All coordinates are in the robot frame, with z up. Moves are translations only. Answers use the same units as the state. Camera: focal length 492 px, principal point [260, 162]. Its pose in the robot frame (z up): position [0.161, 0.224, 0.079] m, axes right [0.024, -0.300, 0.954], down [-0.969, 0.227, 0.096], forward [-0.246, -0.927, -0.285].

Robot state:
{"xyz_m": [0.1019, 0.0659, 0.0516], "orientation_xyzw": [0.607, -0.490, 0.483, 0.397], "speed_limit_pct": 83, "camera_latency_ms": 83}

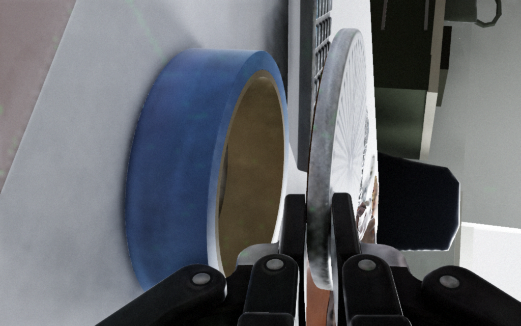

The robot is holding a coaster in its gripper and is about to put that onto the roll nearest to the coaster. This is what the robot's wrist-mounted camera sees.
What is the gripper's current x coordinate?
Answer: 0.1019
